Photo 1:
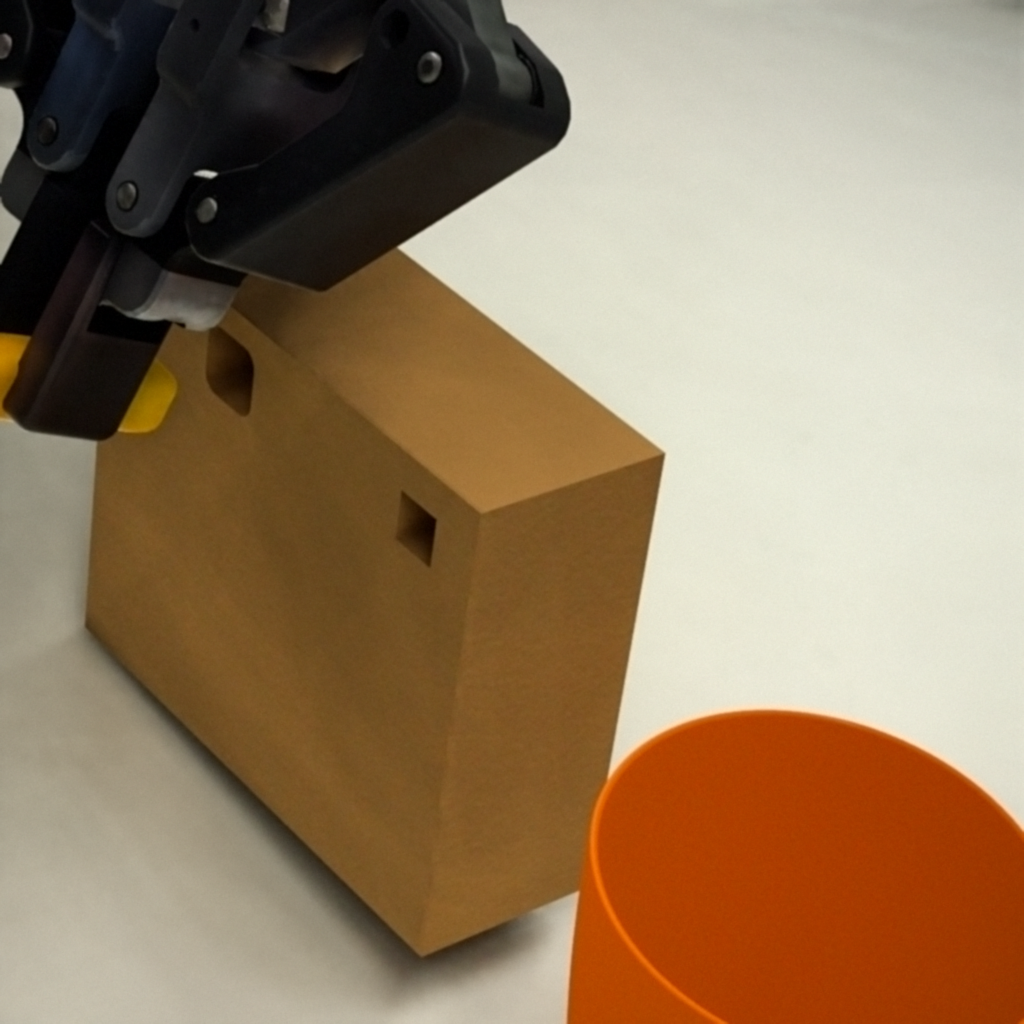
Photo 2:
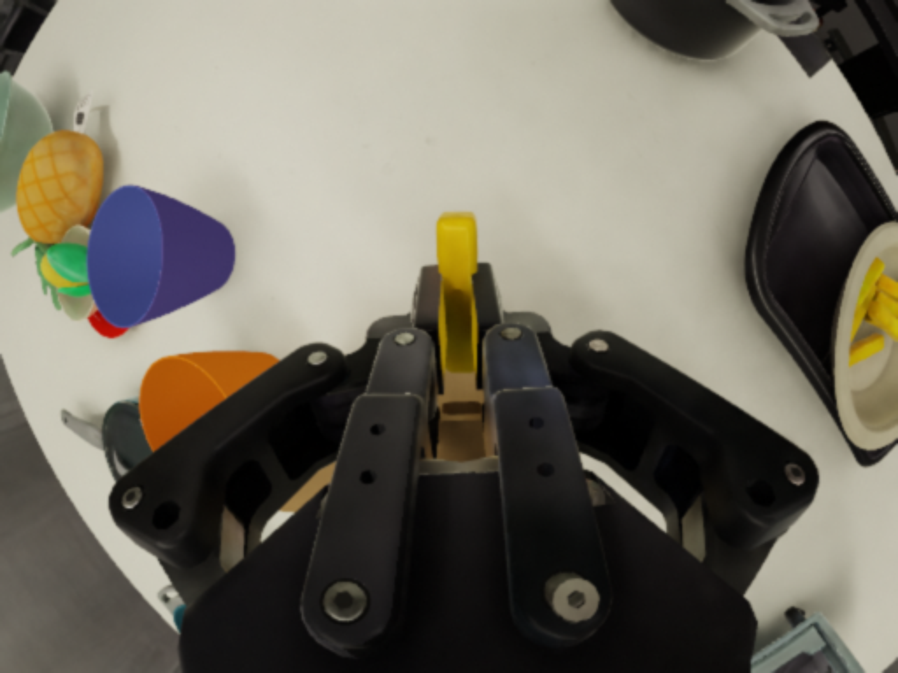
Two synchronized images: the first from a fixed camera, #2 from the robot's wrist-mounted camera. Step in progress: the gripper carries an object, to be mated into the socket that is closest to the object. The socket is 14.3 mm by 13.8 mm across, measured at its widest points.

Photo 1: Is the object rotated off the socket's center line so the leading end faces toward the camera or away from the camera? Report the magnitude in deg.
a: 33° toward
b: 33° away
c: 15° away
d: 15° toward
c

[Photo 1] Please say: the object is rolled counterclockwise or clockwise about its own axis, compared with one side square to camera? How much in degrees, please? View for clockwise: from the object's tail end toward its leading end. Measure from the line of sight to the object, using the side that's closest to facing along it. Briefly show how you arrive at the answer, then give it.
Across its leading end, its midline runs from [142, 418] to [169, 366]
Square to the camera, that would run from [152, 424] to [159, 361]
So it's rolled about 30° clockwise
=> Clockwise, 30°

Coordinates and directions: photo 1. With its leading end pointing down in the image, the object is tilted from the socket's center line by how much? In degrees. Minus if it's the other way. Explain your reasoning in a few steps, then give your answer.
Leading end at [156, 392]
30 mm back along its center line: [22, 378]
If it were straight, that would be at [5, 435]
The difference has a component of 50.0 px up in the image
At about 5.99 px/mm, that's 50.0 / 5.99 = 8.3 mm
Its tail end leans asin(8.3 / 30) = 16° that way, so its leading end points down in the image
=> +16

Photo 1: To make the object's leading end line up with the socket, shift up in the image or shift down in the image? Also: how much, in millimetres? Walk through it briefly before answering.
Leading end at [156, 392], socket at [229, 370]
Gap along the axis ≈ 15.2 mm
Pushed straight in, it lands at [229, 372]
Its miss has a component of 0.9 px down in the image
Scale that way ≈ 5.7 px/mm
Offset = 0.9 / 5.7 = 0.2 mm
=> Up, 0.2 mm

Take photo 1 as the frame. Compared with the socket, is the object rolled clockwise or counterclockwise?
Clockwise

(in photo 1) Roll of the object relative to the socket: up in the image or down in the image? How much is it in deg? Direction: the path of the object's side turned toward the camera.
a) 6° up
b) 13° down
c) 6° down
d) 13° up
c

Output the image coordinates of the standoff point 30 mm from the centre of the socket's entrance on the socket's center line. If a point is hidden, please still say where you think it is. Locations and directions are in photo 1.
[83, 412]

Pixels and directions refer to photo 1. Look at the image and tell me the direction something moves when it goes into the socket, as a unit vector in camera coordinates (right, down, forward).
[0.78, -0.26, 0.57]

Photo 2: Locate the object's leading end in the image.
[462, 366]

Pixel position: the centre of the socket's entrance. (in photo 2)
[462, 407]

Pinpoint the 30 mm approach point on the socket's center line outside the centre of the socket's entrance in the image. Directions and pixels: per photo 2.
[460, 324]

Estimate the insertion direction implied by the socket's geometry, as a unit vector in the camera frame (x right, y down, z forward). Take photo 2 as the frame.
[0.02, 0.99, 0.16]

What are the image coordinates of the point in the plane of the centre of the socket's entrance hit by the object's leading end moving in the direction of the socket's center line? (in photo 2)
[462, 407]
